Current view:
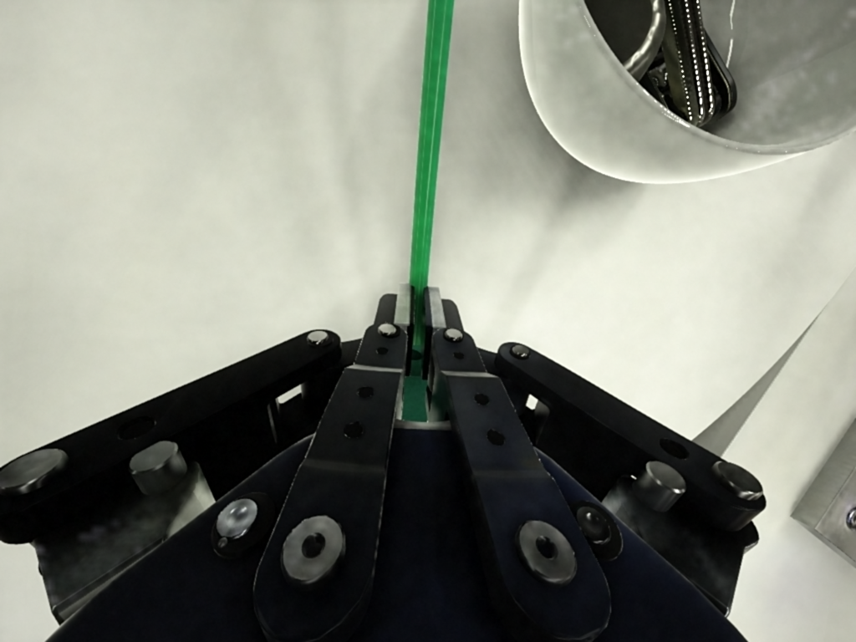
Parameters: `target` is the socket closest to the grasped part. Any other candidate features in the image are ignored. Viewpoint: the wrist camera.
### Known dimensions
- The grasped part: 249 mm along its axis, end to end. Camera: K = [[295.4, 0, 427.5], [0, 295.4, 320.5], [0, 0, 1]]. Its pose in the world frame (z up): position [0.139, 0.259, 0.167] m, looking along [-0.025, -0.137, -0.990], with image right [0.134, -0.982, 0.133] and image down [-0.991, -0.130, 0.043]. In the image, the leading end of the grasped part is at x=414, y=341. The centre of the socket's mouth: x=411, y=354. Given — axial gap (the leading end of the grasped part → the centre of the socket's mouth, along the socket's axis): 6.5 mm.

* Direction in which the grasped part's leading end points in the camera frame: [-0.10, 0.93, 0.35]
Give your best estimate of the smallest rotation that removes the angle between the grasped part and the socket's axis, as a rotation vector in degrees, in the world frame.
[3, -3, -7]
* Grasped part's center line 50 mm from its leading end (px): x=424, y=226
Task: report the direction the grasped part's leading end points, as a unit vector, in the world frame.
[-0.94, -0.07, -0.32]
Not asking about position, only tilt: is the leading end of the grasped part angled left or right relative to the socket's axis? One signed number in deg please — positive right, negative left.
+8
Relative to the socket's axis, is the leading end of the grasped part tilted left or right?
Right
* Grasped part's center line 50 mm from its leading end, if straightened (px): x=441, y=229
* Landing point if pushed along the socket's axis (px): x=411, y=353
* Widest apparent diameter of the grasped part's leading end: 18 px
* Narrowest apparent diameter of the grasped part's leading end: 7 px
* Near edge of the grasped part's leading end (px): x=413, y=345
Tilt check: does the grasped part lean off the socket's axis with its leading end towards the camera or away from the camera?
Towards
